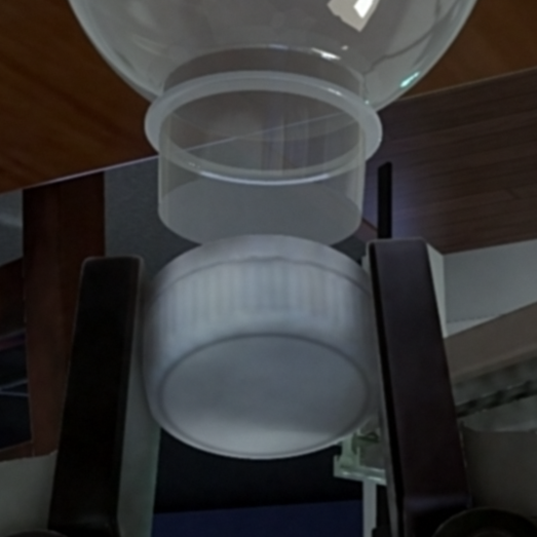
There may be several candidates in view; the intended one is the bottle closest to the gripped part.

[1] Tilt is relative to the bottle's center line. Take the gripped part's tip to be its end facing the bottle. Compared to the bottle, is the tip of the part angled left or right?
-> Left.
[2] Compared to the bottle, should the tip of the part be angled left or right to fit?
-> Right.
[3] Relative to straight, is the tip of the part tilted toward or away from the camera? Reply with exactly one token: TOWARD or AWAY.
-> AWAY
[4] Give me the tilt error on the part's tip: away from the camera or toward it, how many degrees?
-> Away from the camera, 19°
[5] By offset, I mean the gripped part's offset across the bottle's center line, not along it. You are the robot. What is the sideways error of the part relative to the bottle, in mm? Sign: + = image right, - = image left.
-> +1 mm
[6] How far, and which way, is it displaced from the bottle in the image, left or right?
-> 1 mm right
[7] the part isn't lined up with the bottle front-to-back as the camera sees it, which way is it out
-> back, away from the camera
